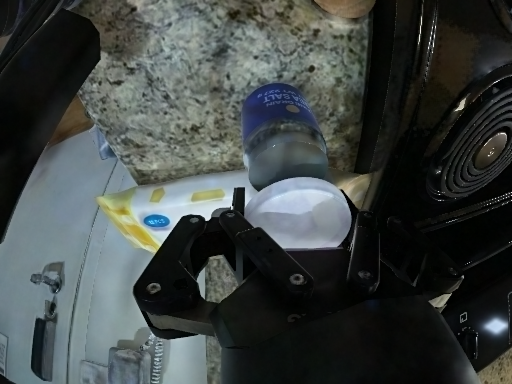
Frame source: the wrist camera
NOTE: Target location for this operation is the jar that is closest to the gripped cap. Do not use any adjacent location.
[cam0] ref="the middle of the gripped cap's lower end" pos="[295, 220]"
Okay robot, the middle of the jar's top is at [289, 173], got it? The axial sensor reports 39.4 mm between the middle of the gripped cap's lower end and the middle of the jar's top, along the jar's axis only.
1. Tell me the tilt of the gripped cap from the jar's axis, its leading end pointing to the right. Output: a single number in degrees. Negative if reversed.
0

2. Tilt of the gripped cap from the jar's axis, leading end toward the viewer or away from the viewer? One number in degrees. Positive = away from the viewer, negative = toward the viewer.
12

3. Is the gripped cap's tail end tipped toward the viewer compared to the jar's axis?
yes
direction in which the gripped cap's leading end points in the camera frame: [-0.02, -0.63, 0.77]
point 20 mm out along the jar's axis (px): [294, 194]
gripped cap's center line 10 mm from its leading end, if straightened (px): [298, 234]
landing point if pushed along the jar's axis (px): [285, 173]
